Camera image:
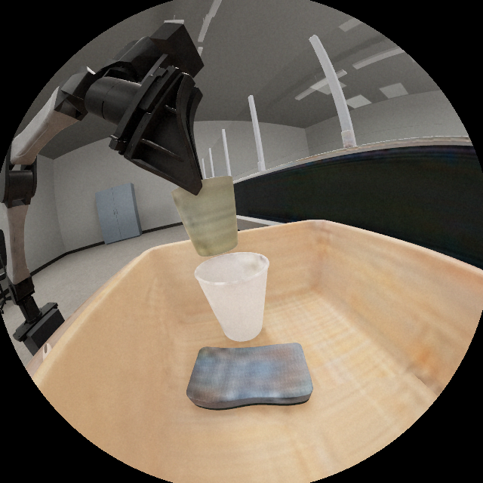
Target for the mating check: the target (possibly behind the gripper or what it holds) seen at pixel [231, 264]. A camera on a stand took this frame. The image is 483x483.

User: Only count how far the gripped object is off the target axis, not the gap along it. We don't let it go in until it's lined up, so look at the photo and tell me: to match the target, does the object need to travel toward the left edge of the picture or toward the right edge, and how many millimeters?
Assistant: Toward the right edge, 12.3 mm
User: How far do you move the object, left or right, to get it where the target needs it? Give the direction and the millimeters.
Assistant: 12.3 mm right
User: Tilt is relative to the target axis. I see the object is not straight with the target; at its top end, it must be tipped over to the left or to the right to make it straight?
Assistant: It must be tipped to the right.
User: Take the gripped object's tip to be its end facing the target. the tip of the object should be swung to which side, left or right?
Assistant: left
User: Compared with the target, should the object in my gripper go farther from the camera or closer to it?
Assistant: It should go closer to the camera.
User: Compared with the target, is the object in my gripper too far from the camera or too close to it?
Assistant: It's too far from the camera.
